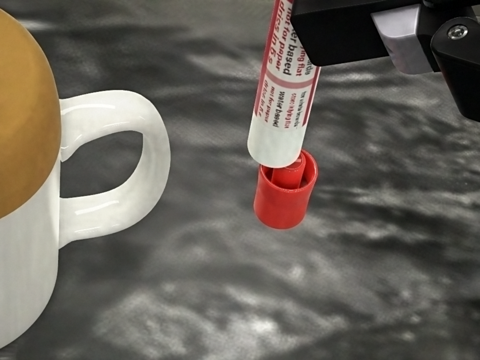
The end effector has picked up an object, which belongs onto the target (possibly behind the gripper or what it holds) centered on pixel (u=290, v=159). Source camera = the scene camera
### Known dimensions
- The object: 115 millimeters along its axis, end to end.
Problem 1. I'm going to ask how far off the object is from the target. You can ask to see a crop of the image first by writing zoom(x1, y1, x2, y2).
zoom(210, 50, 340, 180)
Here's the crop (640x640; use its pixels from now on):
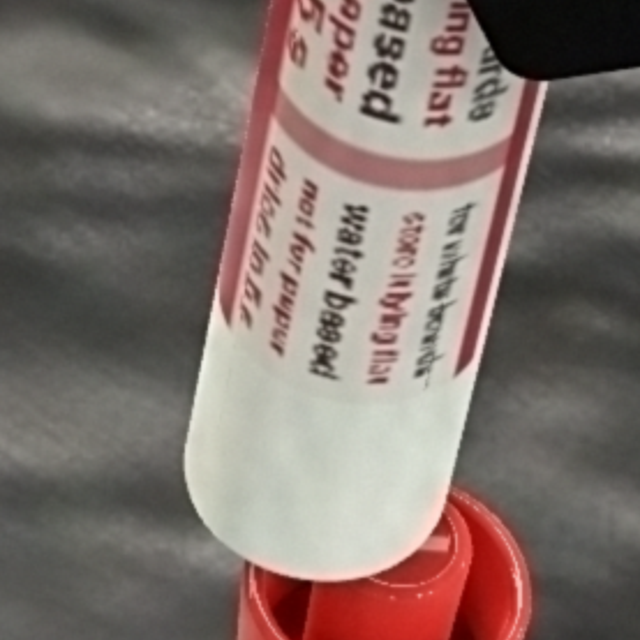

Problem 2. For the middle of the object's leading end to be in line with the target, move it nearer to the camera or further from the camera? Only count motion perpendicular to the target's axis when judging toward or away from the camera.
nearer

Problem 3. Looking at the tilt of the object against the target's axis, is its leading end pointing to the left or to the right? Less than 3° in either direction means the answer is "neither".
neither

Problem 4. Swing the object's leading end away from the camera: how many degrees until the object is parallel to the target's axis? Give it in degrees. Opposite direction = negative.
0.5

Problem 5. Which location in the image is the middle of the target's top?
(398, 537)

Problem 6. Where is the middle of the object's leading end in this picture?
(314, 480)

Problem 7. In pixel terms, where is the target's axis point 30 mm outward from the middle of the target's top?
(465, 247)

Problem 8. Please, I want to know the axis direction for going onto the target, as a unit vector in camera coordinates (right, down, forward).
[-0.11, 0.58, 0.80]

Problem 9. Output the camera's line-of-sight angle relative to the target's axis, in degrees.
37.4

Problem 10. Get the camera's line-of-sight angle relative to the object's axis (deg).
38.1

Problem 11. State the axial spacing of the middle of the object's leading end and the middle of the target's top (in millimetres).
2

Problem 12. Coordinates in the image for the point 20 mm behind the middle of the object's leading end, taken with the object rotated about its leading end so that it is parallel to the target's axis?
(355, 287)

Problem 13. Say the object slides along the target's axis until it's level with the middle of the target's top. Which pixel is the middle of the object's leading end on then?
(309, 499)
